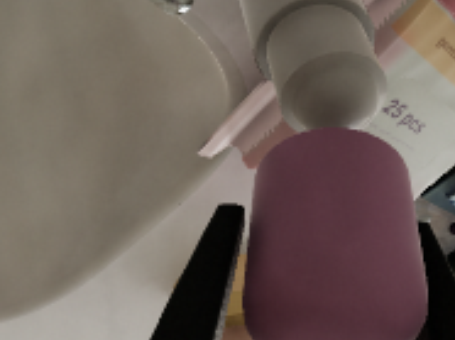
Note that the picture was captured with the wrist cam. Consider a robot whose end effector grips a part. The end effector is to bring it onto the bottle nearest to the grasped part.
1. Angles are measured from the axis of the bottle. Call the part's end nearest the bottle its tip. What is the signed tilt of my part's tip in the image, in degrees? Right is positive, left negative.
11°
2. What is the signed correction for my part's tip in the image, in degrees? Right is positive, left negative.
-11°
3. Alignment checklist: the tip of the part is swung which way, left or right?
right
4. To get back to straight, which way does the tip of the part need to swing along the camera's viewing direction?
Toward the camera
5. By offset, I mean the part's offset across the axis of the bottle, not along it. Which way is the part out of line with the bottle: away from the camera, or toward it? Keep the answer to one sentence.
It is out of line toward the camera.
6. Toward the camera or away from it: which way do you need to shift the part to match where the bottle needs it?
Away
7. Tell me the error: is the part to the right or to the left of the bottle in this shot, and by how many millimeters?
To the left, 7.8 millimeters
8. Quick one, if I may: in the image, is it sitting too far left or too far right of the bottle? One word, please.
left
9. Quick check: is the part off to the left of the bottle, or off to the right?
It's off to the left.
